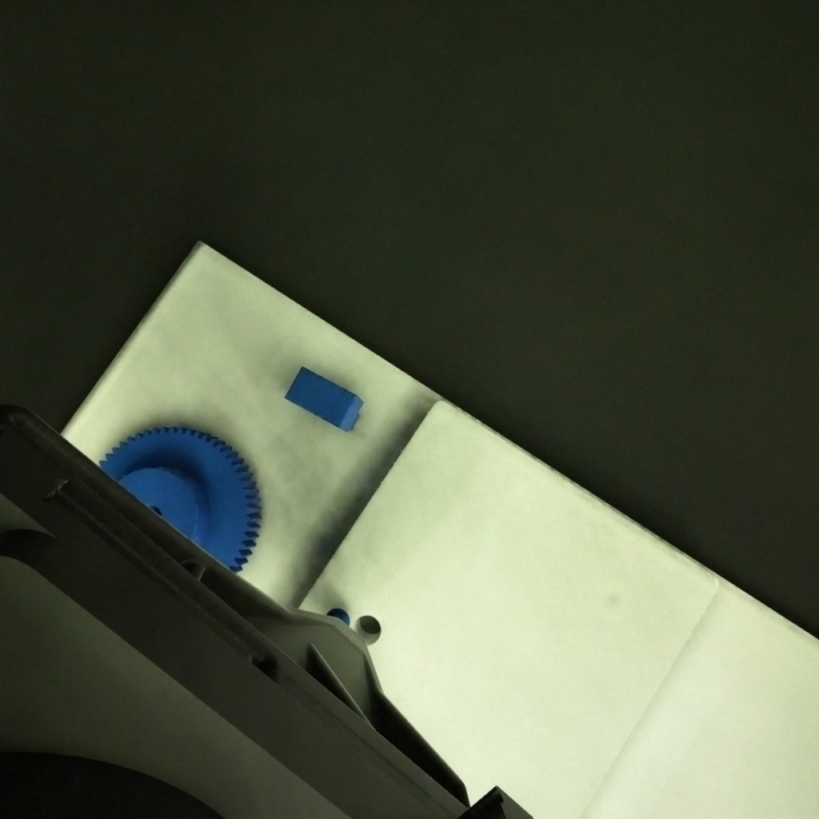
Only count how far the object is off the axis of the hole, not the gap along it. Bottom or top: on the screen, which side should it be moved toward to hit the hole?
bottom
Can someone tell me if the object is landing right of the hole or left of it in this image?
It's landing left of it.
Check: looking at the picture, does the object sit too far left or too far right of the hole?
Too far left
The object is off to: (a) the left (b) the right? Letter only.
a
